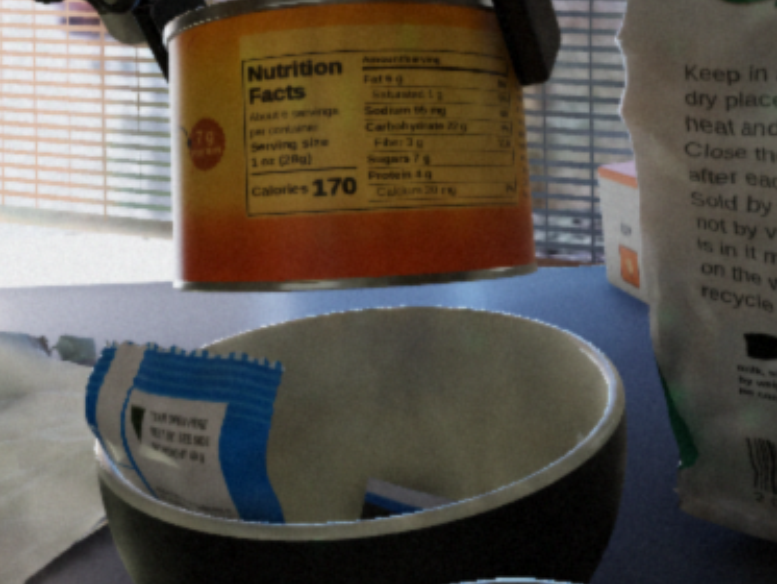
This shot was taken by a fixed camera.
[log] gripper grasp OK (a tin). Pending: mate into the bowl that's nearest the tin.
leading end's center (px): (355, 278)
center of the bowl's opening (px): (356, 389)
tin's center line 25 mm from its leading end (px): (349, 171)
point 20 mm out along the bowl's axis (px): (347, 303)
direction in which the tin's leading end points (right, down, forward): [0.05, 0.99, -0.14]
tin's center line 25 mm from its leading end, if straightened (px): (343, 173)
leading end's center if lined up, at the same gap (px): (345, 293)
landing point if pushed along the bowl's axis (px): (365, 370)
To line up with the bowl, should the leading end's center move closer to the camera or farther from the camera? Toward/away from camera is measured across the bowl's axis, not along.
closer
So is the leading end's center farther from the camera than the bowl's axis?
yes
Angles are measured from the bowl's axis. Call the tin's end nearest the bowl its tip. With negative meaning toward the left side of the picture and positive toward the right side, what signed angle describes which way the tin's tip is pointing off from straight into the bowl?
-4°
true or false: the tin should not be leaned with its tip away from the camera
false
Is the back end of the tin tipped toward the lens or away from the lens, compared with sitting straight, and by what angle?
Away from the lens, 13°
